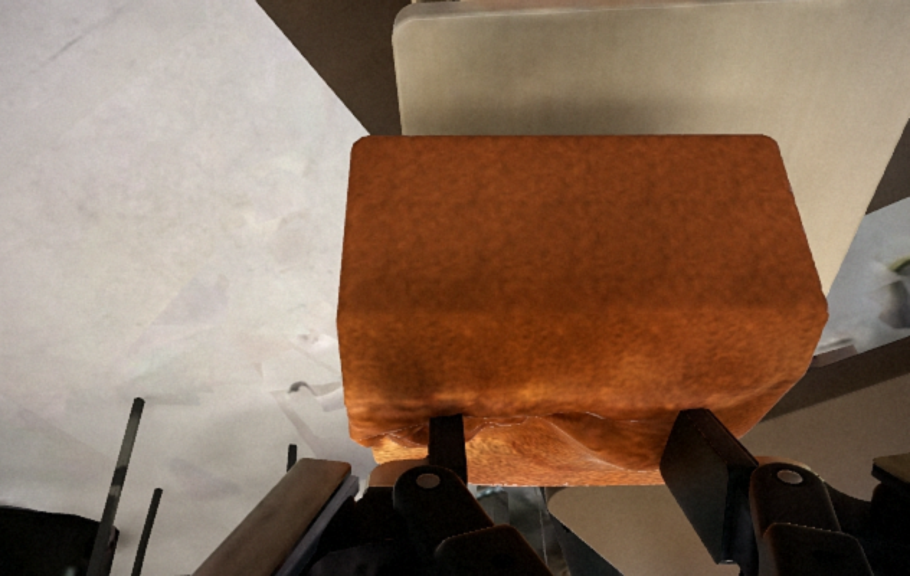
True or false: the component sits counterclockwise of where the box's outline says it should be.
False.

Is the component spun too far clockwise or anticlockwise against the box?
clockwise

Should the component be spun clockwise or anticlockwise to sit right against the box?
anticlockwise

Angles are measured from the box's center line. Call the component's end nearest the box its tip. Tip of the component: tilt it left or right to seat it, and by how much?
Left by 4°

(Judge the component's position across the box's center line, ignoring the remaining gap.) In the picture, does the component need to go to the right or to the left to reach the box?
It needs to go to the right.

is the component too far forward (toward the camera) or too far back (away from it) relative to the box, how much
too far forward, 18.1 mm

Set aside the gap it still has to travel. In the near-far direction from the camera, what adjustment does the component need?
Move it farther from the camera.

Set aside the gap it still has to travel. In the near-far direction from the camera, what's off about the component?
It's too near the camera.

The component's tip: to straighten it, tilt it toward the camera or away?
Away, by 16°.

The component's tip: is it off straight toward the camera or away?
Toward, by 16°.

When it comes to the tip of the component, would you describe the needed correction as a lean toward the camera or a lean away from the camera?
Away
